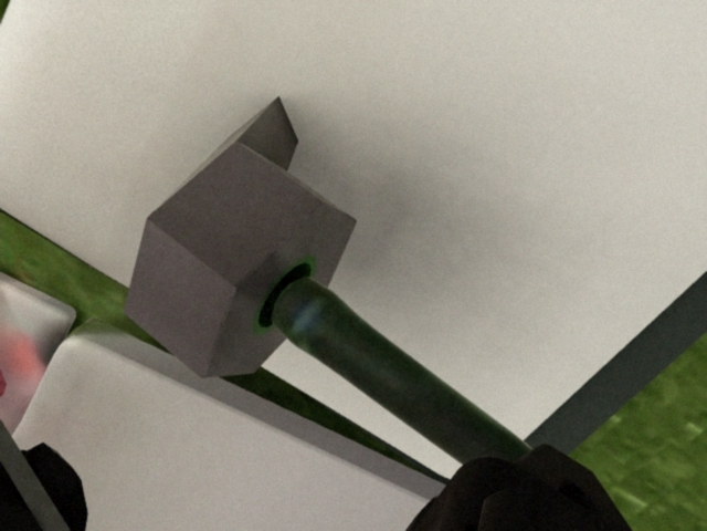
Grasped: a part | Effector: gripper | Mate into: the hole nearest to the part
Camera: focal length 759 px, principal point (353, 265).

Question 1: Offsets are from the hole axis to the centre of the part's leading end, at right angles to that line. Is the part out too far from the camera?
No

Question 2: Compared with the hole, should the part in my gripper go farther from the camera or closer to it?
It should go farther from the camera.

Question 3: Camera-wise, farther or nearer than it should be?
Nearer
